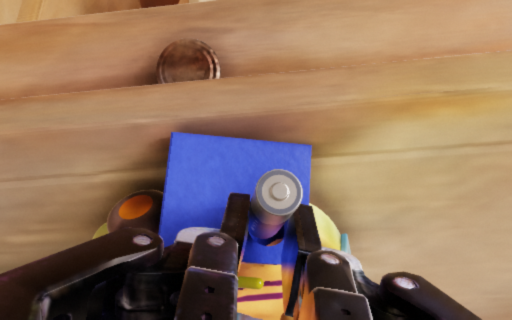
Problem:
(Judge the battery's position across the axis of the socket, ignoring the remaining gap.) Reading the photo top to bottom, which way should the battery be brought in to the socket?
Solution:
Toward the bottom
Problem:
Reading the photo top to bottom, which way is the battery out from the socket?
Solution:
Toward the top
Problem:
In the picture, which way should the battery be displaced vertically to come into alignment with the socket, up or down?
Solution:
Down
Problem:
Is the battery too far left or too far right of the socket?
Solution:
left
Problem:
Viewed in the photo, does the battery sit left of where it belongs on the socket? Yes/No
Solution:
Yes
